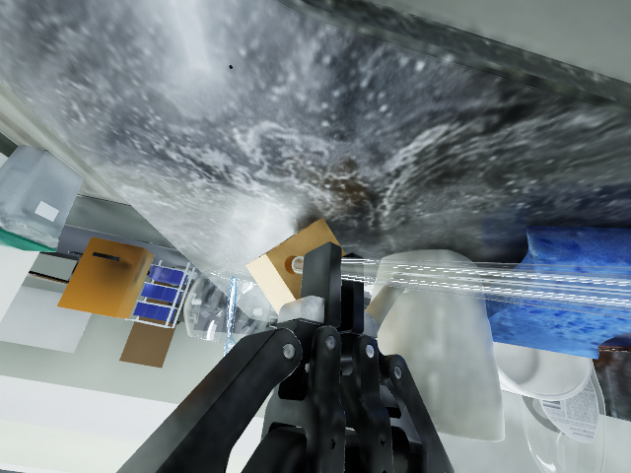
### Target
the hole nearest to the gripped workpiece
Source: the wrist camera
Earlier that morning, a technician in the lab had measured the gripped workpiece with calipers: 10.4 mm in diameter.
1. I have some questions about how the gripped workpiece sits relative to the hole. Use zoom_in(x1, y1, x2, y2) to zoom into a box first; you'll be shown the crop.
zoom_in(260, 220, 360, 320)
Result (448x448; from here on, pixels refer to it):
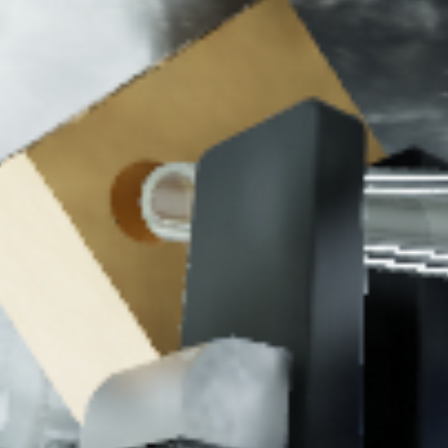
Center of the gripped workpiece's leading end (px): [174, 201]
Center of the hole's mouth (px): [149, 201]
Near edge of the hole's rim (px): [112, 215]
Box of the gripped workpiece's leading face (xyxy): [139, 161, 207, 240]
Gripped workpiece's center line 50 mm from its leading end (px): [436, 223]
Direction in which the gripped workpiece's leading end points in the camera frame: [-0.56, 0.04, 0.82]
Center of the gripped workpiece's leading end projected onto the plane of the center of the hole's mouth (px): [167, 203]
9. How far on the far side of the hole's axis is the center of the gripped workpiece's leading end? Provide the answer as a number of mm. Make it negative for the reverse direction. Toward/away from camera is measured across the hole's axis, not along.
2.4
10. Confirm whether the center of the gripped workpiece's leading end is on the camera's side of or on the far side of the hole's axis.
Far side
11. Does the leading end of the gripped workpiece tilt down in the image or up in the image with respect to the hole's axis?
Up
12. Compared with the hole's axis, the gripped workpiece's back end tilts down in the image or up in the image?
Down
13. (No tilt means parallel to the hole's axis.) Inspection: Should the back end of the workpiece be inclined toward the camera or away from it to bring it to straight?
The back end should be inclined 2° toward the camera.
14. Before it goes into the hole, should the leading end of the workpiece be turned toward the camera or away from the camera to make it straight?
away
